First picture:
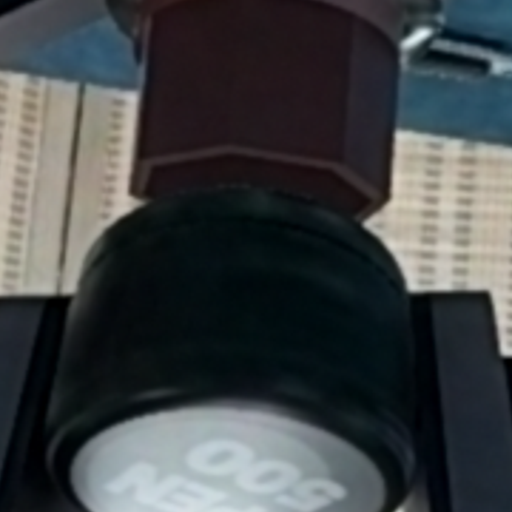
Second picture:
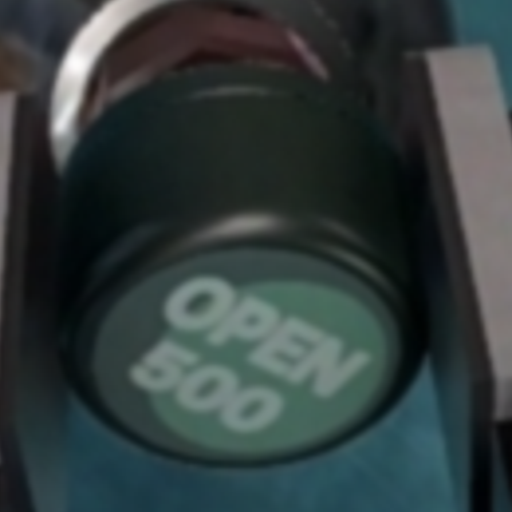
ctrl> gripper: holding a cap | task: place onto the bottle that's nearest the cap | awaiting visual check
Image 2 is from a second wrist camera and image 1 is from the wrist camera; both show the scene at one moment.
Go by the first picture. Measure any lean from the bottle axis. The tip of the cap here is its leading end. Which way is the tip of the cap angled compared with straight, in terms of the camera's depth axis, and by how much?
Away from the camera, 27°

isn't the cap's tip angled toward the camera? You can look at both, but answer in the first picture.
no
